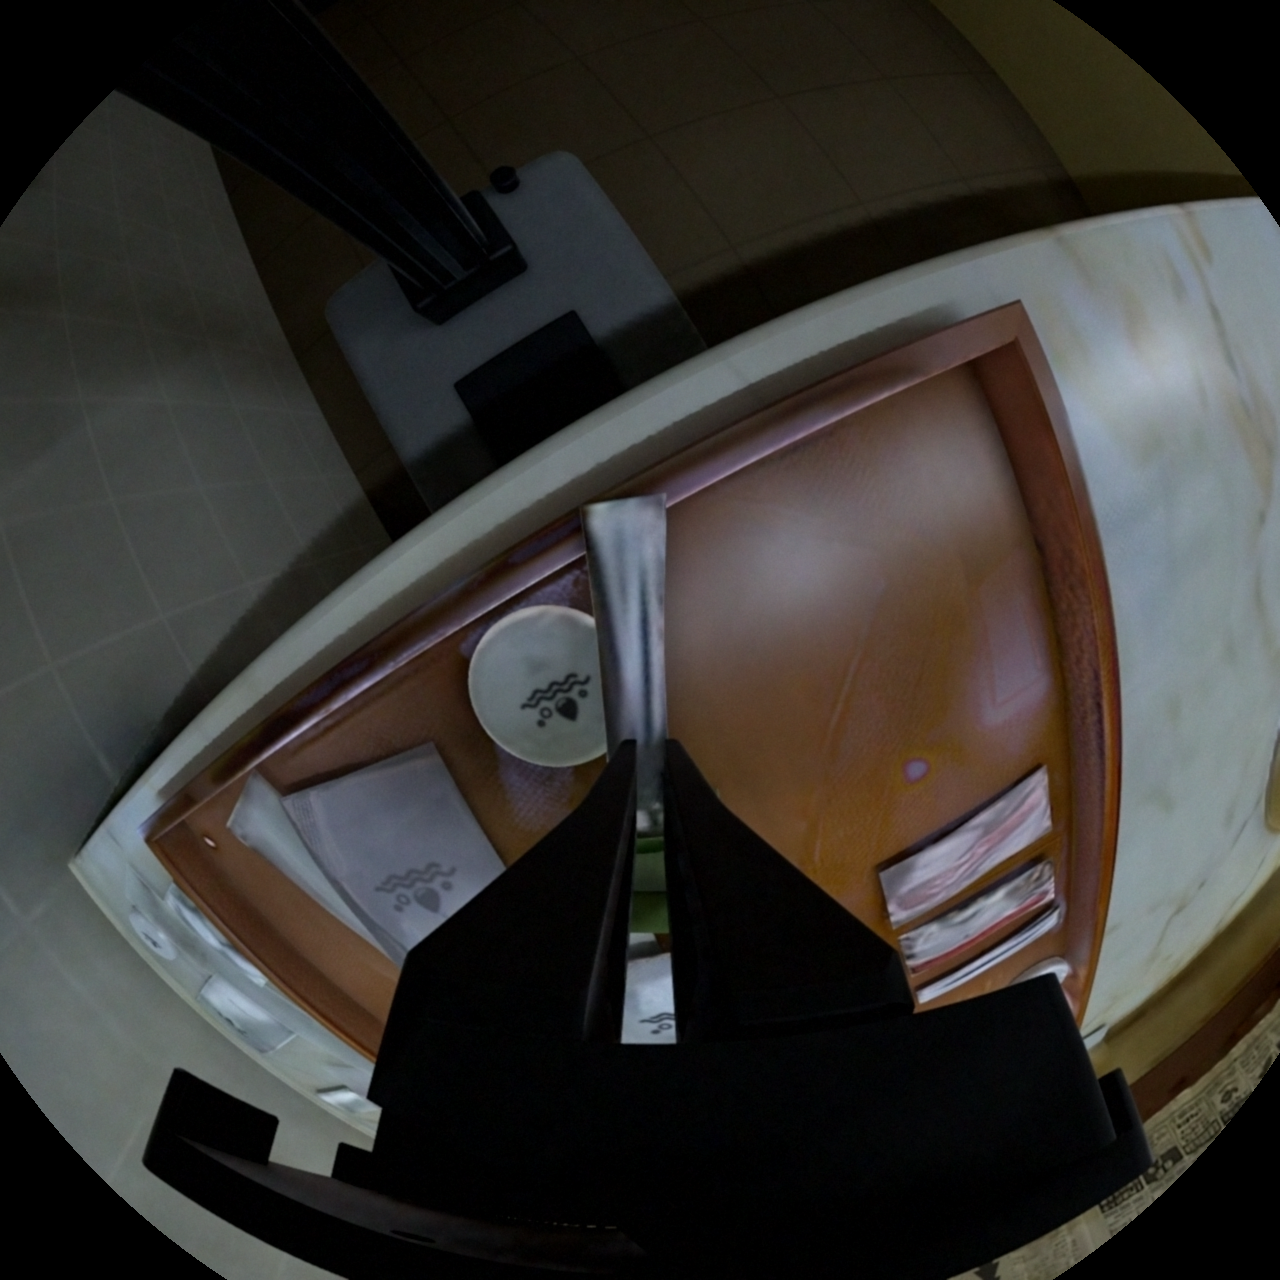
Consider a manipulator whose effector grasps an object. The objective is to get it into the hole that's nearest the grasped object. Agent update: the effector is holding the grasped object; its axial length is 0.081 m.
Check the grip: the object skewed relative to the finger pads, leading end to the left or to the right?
right
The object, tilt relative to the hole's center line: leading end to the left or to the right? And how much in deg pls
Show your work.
Leading end at (644, 841)
50 mm back along its center line: (631, 648)
If it were straight, that would be at (633, 648)
The difference has a component of 1.2 px to the left
At about 4.88 px/mm, that's 1.2 / 4.88 = 0.2 mm
Its back end leans asin(0.2 / 50) = 0° that way
So: 0 degrees
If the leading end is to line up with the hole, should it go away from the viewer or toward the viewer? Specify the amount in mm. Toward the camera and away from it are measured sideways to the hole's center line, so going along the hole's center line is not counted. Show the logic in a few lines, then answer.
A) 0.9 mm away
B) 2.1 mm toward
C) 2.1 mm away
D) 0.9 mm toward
Leading end at (644, 841), hole at (643, 846)
Gap along the axis ≈ 0.2 mm
Pushed straight in, it lands at (644, 841)
Its miss has a component of 5.3 px away from the viewer
Scale that way ≈ 2.56 px/mm
Offset = 5.3 / 2.56 = 2.1 mm
So: B
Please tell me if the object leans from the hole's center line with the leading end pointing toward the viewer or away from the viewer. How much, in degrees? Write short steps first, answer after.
If it were straight, the object would be seen about 50° from end-on
It's seen about 51° from end-on
Its back end leans 51 - 50 = 1° away from the viewer, so its leading end points toward the viewer
So: 1 degree toward
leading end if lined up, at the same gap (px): (643, 846)
